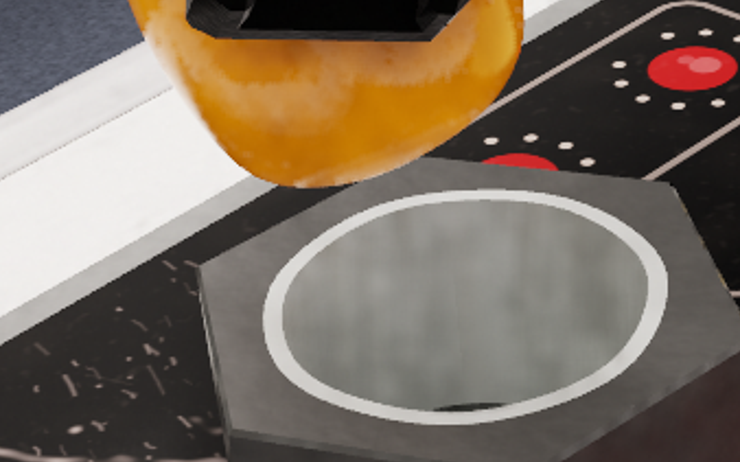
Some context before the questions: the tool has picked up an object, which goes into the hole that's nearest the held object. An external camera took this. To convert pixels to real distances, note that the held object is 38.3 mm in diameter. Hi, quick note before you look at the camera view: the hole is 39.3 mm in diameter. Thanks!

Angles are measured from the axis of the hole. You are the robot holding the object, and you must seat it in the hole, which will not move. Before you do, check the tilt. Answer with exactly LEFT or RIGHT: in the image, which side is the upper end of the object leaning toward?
LEFT
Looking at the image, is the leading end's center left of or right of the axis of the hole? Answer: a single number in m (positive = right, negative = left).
-0.0061
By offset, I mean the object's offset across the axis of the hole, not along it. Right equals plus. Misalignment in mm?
-6.1 mm
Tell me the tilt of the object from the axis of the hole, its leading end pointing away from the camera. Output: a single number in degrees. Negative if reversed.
-1
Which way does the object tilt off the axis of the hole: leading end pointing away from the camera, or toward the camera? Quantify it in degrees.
toward, 1°
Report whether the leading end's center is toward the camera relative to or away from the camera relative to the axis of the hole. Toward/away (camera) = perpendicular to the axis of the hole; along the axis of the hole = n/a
away
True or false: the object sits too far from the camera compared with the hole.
True
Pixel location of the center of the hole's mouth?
[462, 298]
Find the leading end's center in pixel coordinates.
[384, 111]
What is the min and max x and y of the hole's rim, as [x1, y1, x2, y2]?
[281, 199, 648, 411]
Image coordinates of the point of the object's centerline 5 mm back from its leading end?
[367, 72]
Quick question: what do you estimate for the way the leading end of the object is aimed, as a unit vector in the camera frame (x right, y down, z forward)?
[0.39, 0.77, 0.51]
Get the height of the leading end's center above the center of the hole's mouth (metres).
0.0183 m
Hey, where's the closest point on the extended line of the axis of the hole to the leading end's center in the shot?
[448, 151]
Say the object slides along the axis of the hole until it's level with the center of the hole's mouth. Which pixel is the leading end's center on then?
[400, 255]
